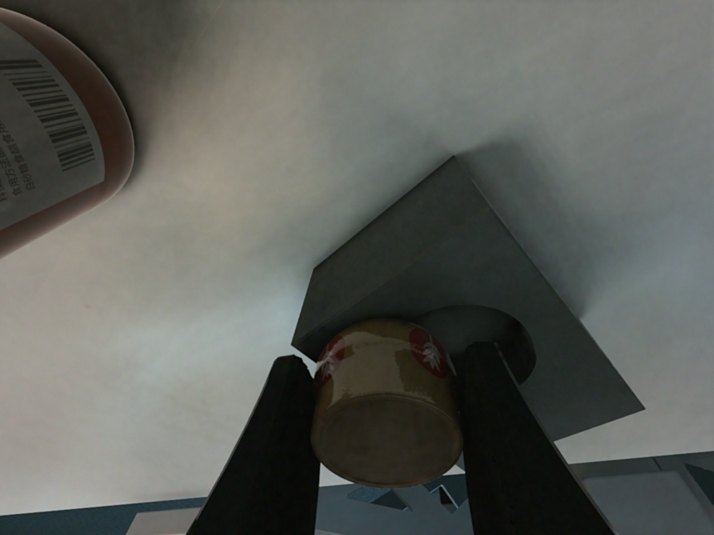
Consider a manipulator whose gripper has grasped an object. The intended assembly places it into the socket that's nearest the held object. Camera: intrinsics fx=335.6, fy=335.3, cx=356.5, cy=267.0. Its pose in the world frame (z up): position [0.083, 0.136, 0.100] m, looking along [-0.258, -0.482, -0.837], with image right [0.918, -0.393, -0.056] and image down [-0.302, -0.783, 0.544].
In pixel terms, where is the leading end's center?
(384, 371)
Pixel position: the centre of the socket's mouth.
(455, 364)
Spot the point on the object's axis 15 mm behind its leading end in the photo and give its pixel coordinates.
(385, 420)
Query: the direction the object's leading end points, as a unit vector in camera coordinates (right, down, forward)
[0.06, -0.48, 0.88]
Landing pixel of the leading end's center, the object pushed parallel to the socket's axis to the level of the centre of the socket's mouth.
(384, 366)
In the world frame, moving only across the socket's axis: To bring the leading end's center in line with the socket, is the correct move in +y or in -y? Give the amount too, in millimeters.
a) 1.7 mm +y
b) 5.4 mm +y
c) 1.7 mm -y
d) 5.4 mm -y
d
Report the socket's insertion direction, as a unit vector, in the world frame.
[0.00, 0.00, -1.00]
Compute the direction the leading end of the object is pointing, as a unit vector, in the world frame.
[-0.03, -0.07, -1.00]
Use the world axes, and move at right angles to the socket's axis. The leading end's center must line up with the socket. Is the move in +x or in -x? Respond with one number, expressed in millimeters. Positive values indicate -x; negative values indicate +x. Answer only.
-18.0
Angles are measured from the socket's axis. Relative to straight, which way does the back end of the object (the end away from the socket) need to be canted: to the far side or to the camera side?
Far side
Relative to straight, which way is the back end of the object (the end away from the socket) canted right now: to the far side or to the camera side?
Camera side
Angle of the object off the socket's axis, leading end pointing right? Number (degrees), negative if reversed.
-1
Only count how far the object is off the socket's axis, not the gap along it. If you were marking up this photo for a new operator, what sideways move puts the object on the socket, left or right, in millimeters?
Right, 18.7 mm
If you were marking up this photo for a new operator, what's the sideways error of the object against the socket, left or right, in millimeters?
Left, 18.7 mm
